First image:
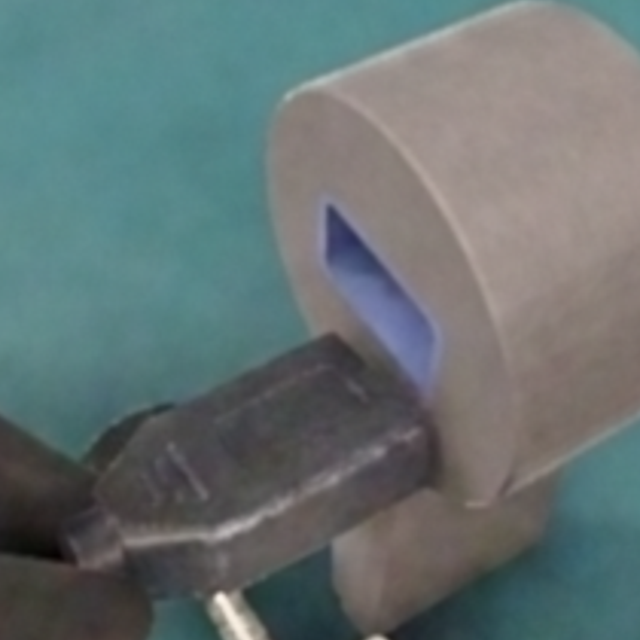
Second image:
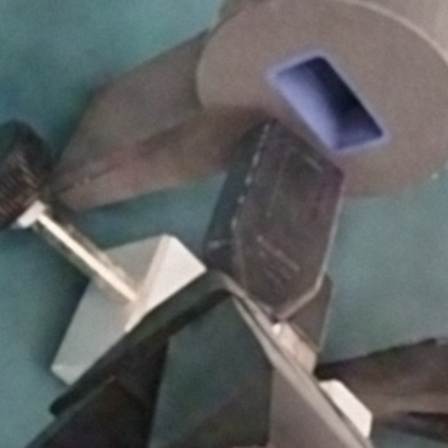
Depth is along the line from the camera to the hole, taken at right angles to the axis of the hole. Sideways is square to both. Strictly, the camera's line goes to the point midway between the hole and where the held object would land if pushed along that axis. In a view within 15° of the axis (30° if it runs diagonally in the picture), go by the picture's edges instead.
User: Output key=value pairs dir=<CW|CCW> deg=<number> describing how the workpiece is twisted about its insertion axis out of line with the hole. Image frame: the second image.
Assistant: dir=CCW deg=13

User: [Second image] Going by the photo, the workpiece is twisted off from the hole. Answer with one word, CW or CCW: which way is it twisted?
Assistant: CCW

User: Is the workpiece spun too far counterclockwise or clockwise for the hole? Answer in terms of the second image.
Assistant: Counterclockwise

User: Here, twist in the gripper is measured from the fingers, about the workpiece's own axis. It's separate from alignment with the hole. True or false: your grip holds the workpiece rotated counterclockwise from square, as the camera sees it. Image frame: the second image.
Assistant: True

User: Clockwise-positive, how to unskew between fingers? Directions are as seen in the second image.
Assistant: +7°

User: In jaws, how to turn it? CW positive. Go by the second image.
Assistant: +7°

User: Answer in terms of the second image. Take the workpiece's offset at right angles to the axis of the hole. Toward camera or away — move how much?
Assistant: 11.0 mm toward the camera.

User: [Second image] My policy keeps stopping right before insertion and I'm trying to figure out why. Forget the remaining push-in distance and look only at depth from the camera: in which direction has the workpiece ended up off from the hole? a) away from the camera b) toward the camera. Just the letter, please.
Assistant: a

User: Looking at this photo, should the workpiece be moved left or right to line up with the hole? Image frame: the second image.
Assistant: It should be moved right.

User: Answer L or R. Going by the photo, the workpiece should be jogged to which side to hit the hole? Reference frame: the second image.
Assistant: R

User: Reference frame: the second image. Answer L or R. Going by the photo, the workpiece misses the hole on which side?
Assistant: L
